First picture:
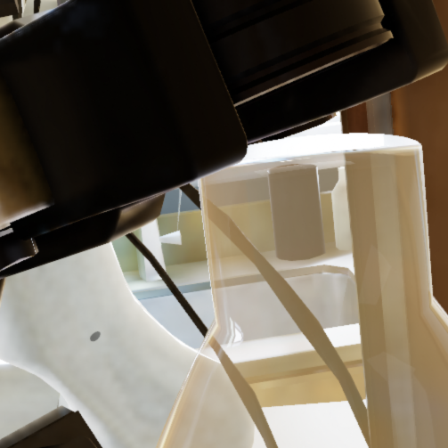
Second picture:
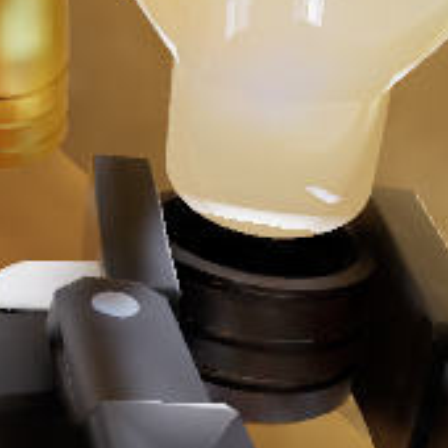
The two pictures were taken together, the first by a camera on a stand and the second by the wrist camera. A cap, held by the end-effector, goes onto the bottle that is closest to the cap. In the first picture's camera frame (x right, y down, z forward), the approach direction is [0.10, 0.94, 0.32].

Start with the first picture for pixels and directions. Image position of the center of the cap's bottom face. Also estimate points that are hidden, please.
(270, 93)
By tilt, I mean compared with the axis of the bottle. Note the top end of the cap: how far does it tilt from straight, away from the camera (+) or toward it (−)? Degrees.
9°
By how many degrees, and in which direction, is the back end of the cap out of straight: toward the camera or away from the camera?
9°, away from the camera
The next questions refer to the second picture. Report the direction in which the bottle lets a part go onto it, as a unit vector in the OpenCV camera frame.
[0.01, -0.83, -0.55]
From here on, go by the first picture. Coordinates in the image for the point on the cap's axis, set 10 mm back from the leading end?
(233, 8)
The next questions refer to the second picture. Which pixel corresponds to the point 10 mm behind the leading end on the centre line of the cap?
(243, 305)
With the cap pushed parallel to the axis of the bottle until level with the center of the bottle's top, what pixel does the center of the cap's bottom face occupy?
(262, 188)
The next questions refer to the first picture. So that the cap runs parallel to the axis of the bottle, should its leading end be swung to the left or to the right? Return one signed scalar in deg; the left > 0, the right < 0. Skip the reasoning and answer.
17
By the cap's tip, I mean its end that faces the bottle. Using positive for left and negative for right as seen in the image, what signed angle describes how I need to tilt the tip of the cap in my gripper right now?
17°
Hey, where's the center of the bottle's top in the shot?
(308, 156)
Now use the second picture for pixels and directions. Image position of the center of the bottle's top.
(268, 167)
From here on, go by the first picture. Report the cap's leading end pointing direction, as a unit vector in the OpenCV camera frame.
[0.39, 0.91, 0.15]
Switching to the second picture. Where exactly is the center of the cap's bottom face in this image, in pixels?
(256, 231)
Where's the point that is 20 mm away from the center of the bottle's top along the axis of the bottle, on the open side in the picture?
(252, 284)
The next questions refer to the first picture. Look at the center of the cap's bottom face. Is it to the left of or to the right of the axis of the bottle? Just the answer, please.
left
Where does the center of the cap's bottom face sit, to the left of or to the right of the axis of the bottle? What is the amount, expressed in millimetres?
left, 3.6 mm
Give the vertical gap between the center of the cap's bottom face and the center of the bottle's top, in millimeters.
7.1 mm
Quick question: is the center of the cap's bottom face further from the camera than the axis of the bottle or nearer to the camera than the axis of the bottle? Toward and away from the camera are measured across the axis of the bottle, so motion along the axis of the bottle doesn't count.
further
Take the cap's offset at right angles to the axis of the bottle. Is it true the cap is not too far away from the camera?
No
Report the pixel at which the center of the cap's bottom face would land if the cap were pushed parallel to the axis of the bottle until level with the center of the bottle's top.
(276, 156)
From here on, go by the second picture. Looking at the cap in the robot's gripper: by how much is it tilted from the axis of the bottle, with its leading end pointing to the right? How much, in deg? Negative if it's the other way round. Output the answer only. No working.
2
